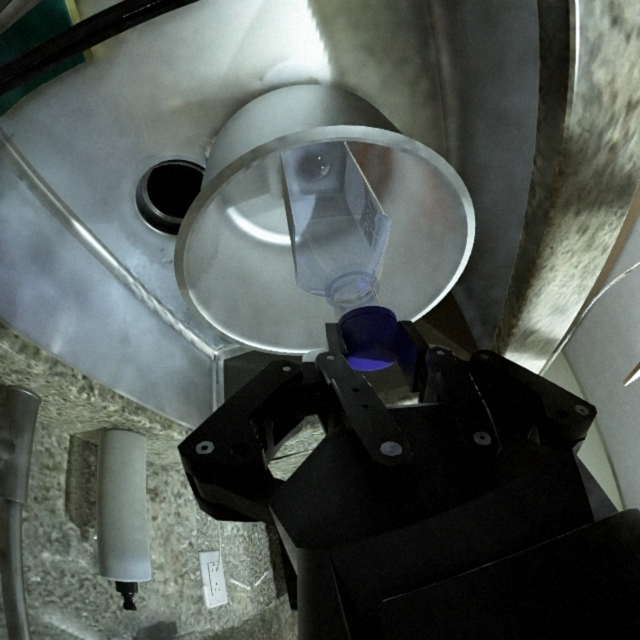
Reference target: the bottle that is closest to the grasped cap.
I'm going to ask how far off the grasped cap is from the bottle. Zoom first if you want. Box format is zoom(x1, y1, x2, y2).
zoom(300, 290, 400, 390)
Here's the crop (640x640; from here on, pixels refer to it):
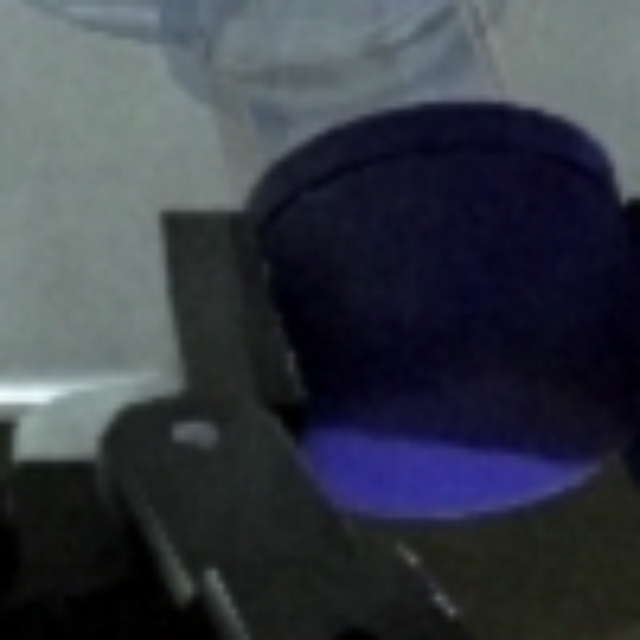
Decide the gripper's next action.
Swing the grasped cap's rear end 7 degrees right, pivoting on its leading end. Move the grasped cap 2.6 mm left. Then guide it straight on.
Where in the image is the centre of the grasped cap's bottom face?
(429, 211)
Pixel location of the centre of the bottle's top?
(391, 193)
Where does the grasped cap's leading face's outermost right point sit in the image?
(616, 176)
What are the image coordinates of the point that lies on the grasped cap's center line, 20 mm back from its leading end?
(460, 426)
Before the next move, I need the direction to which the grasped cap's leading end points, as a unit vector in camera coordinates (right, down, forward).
[-0.05, -0.83, 0.55]
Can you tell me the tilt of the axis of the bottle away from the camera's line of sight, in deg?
57 degrees
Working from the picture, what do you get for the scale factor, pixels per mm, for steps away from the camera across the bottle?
6.6
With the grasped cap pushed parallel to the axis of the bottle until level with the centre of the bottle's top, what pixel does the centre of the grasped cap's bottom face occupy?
(421, 185)
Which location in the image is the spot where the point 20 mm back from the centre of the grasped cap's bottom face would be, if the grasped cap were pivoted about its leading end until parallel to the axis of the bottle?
(491, 418)
